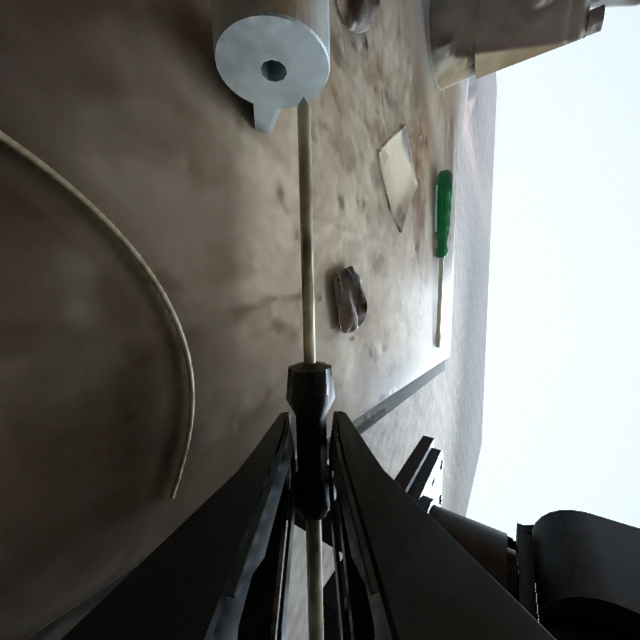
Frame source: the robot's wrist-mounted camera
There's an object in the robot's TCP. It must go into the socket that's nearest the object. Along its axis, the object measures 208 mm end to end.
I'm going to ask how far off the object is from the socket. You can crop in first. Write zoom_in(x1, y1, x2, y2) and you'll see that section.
zoom_in(210, 0, 360, 150)
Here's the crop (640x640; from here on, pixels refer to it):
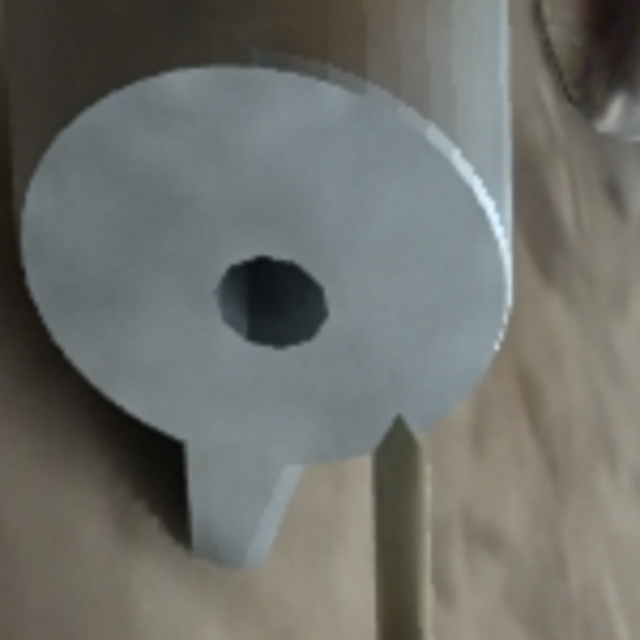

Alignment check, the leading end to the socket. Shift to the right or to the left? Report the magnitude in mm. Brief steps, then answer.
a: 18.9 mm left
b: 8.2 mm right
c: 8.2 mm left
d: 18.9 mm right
Leading end at (399, 412), socket at (272, 304)
Gap along the axis ≈ 5.1 mm
Pushed straight in, it lands at (397, 331)
Its miss has a component of 125.0 px to the right
Scale that way ≈ 15.19 px/mm
Offset = 125.0 / 15.19 = 8.2 mm
Answer: c

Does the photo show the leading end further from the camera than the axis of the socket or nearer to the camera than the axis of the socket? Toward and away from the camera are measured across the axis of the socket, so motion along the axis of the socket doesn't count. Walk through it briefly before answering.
Leading end at (399, 412), socket at (272, 304)
Gap along the axis ≈ 5.1 mm
Pushed straight in, it lands at (397, 331)
Its miss has a component of 19.8 px further from the camera
Scale that way ≈ 12.07 px/mm
Offset = 19.8 / 12.07 = 1.6 mm
Answer: Further

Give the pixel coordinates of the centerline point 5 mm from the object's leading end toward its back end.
(401, 491)

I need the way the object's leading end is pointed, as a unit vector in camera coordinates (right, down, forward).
[-0.02, -0.99, -0.11]

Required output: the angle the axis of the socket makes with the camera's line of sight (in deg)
53
